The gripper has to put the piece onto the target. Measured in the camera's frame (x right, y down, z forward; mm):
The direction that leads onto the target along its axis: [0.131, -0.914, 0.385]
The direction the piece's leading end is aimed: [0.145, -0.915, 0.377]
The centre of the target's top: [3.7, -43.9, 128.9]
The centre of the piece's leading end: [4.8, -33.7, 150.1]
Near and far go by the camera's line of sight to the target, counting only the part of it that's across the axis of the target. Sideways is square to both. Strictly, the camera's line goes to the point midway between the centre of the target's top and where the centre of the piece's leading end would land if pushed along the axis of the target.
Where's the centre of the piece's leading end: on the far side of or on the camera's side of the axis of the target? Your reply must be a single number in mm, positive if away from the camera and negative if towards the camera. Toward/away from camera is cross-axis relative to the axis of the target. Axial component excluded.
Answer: 23.3
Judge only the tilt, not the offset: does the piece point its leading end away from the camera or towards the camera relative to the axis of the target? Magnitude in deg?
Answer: 0°
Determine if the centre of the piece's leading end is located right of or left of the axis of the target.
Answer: Right
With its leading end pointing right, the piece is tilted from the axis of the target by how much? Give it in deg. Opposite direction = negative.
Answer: 1
